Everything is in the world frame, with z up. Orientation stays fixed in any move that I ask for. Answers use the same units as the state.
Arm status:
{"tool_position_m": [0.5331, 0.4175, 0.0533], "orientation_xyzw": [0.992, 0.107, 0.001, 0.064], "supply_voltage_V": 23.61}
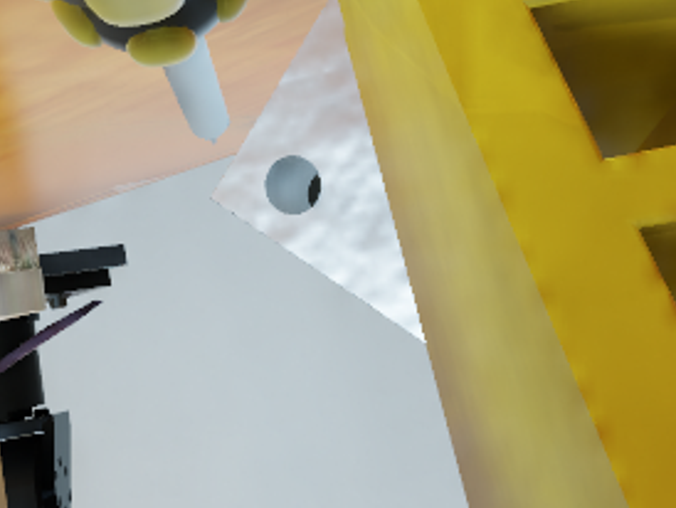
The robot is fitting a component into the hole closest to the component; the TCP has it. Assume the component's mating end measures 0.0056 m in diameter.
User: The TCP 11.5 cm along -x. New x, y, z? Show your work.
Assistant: Now at [0.5331, 0.4175, 0.0533]
Move by [-0.1150, 0.0000, 0.0000]
x: 0.5331 - 0.1150 = 0.4181
y: 0.4175 + 0.0000 = 0.4175
z: 0.0533 + 0.0000 = 0.0533
Answer: [0.4181, 0.4175, 0.0533]
